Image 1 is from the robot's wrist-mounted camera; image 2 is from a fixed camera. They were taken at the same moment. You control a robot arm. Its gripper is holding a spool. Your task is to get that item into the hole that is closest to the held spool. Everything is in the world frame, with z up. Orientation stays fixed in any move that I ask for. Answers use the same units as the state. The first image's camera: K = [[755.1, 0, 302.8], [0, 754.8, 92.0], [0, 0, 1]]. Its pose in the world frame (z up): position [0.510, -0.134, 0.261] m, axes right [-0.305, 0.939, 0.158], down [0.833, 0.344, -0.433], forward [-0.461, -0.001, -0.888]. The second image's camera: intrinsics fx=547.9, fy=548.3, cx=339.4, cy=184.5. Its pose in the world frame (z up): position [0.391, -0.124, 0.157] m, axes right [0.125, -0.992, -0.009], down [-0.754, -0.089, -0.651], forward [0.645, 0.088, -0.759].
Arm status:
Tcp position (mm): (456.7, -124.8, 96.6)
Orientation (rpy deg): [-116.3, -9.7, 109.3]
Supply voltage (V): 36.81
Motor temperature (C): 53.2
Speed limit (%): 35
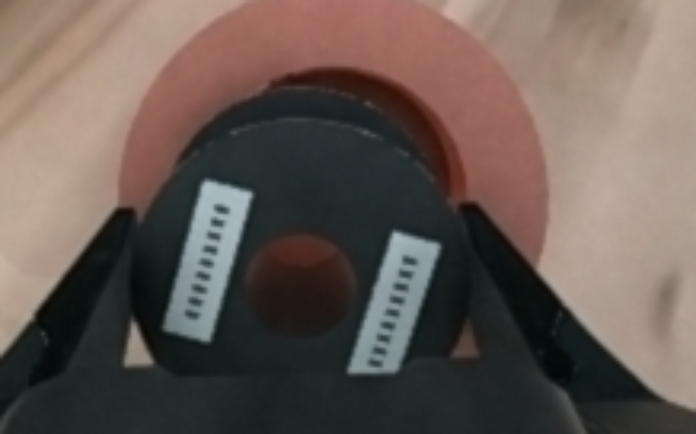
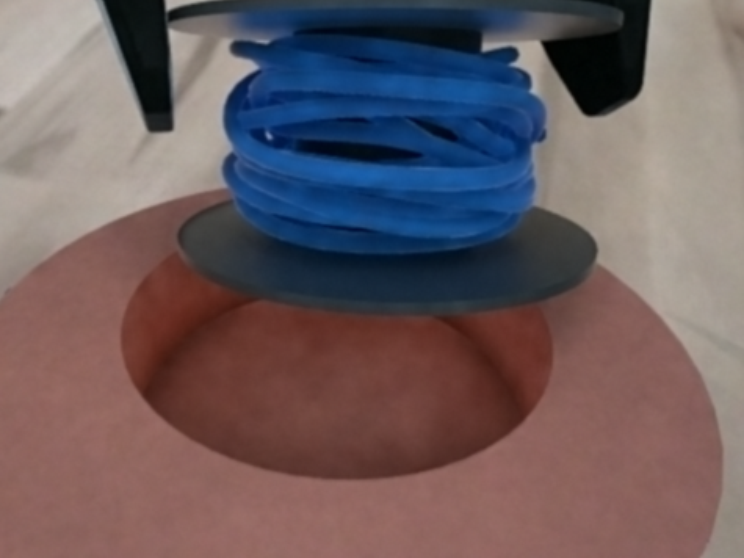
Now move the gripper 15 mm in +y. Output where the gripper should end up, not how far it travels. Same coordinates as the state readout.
(456.7, -109.8, 96.6)
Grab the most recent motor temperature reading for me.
53.2 C
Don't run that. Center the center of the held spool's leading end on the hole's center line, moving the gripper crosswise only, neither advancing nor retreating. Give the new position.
(450.3, -118.3, 99.9)
